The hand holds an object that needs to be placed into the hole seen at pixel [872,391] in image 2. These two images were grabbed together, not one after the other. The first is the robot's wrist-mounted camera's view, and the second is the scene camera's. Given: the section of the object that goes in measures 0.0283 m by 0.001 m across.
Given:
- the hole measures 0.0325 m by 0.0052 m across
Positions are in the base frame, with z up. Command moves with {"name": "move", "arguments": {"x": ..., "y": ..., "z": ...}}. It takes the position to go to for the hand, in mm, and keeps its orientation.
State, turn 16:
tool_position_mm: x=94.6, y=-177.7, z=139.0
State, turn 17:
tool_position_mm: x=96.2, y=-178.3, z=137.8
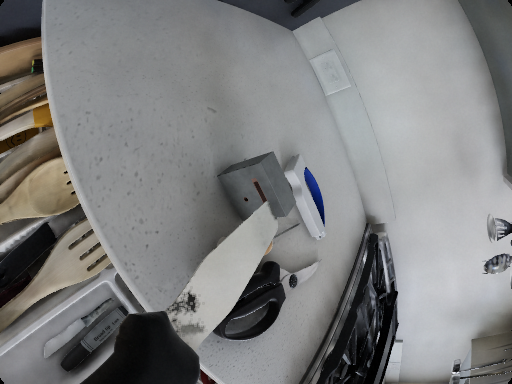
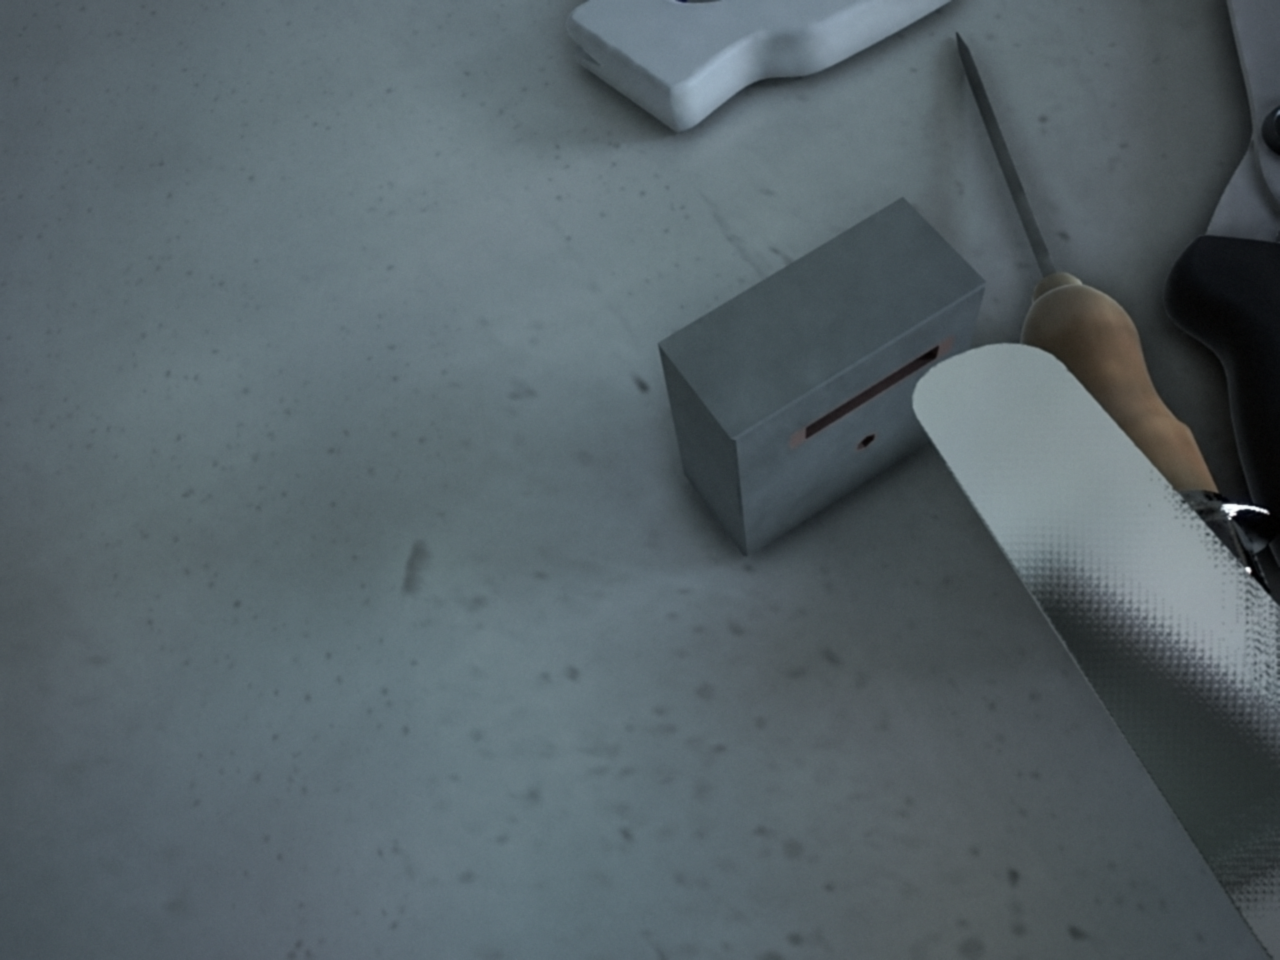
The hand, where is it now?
x=96.2, y=-178.3, z=137.8
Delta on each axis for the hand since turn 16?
x=1.6, y=-0.6, z=-1.2
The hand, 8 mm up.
{"name": "move", "arguments": {"x": 96.2, "y": -178.3, "z": 145.8}}
